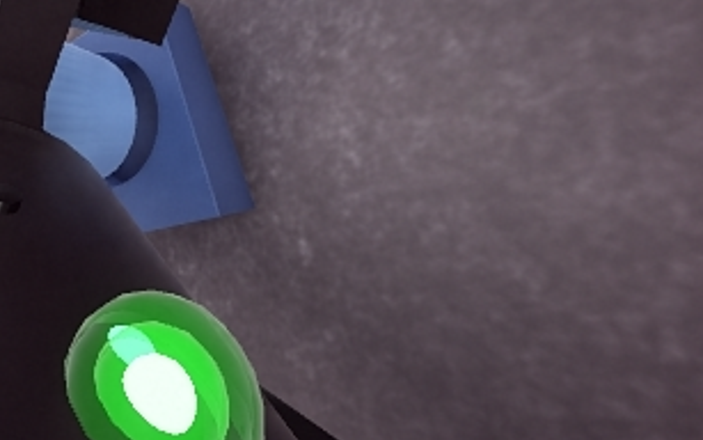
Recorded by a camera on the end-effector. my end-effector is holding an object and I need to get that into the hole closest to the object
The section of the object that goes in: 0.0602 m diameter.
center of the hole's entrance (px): [100, 119]
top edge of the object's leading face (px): [90, 55]
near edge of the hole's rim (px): [158, 123]
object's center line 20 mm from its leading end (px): [52, 116]
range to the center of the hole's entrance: 20.7 cm
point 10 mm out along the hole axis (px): [86, 118]
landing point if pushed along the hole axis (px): [108, 120]
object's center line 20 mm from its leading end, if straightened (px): [52, 115]
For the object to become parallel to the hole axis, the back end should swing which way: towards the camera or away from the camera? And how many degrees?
0°
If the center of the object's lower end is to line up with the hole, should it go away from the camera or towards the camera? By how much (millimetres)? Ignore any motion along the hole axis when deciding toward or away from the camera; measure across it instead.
away, 4.9 mm
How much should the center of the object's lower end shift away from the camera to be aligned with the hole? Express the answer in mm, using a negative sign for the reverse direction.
4.9
